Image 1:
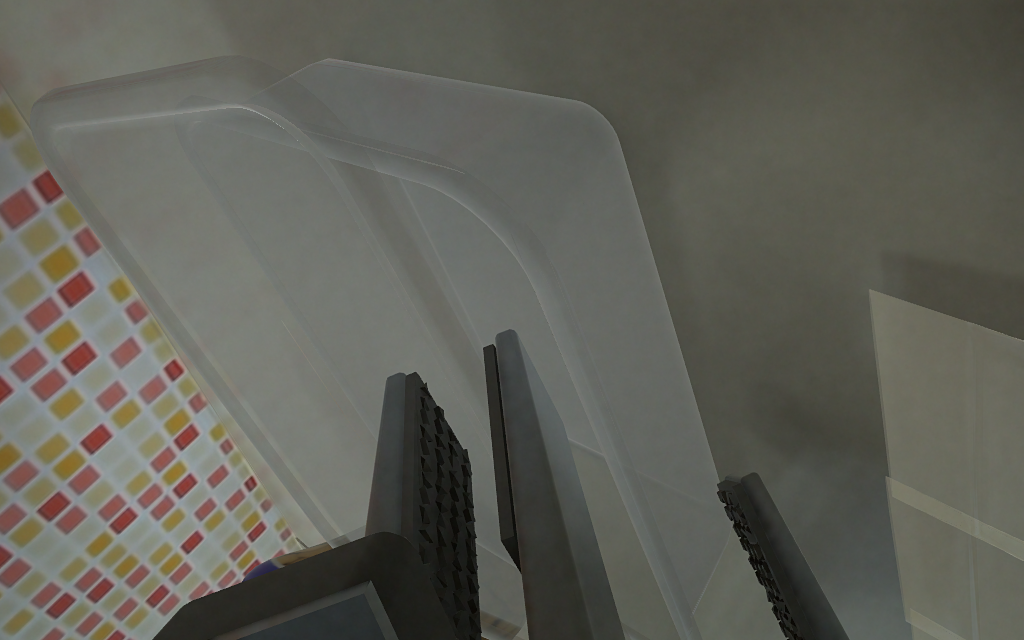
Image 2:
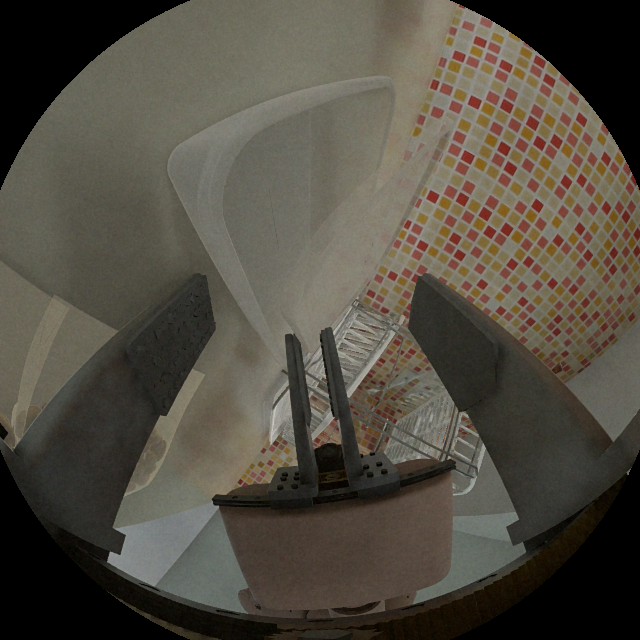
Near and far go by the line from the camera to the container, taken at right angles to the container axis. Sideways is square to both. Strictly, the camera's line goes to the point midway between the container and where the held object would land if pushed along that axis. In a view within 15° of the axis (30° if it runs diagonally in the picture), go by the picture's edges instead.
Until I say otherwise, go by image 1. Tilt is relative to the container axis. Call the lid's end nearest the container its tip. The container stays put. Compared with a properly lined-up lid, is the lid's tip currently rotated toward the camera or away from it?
The tip is rotated 7° away from the camera.
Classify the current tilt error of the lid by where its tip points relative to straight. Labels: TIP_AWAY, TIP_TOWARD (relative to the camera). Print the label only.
TIP_AWAY
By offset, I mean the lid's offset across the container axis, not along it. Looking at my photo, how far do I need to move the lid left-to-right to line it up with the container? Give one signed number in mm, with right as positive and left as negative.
+20 mm
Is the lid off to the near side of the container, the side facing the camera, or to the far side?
near
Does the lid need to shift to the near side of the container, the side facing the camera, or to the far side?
far
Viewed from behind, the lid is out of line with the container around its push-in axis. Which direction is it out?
Counterclockwise
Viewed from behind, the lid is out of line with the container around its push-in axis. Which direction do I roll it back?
Clockwise
